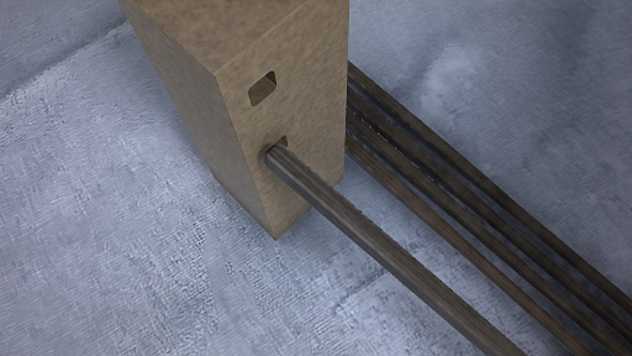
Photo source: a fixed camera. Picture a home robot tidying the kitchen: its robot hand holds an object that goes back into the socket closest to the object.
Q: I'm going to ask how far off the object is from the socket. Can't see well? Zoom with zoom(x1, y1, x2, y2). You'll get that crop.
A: zoom(200, 50, 370, 220)
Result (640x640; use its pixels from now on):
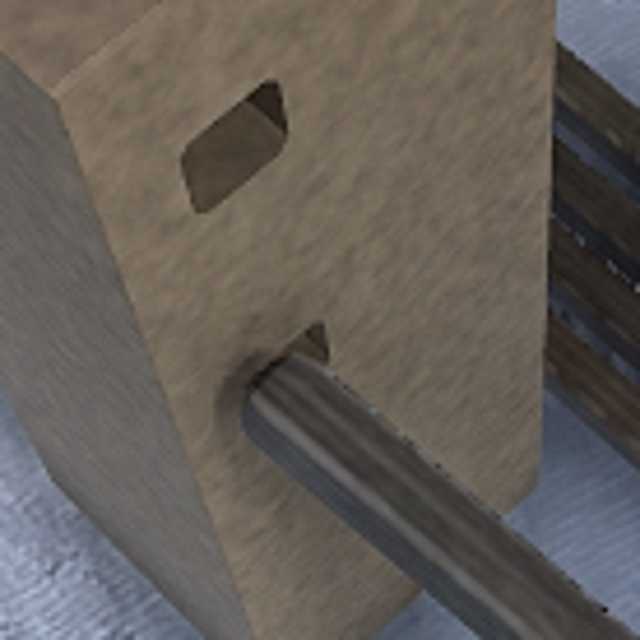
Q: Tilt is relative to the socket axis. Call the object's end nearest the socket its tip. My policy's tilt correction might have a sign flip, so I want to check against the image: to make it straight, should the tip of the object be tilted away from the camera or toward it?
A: The tip should be tilted away from the camera.
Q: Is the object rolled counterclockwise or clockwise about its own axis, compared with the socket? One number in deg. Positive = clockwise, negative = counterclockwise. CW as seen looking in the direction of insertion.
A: 10.3
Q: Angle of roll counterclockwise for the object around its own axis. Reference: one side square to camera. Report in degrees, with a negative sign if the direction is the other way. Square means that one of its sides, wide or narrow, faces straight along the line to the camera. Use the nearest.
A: -25.0
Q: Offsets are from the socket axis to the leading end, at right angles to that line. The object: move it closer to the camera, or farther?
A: Farther
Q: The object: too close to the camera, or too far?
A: Too close
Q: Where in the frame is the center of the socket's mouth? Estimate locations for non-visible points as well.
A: (288, 373)
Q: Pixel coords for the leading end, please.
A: (258, 378)
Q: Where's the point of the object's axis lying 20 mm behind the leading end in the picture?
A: (466, 557)
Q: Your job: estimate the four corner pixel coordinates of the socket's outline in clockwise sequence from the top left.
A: (242, 383), (322, 314), (331, 363), (255, 429)
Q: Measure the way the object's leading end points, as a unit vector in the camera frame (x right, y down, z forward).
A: [-0.76, -0.65, 0.02]
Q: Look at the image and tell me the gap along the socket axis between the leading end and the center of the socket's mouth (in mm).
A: 3.1 mm
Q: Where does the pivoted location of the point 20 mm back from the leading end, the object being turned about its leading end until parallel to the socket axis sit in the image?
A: (449, 560)
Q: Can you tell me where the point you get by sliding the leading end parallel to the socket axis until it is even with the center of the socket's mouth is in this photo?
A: (230, 351)
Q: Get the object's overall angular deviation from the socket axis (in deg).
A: 17.0 degrees
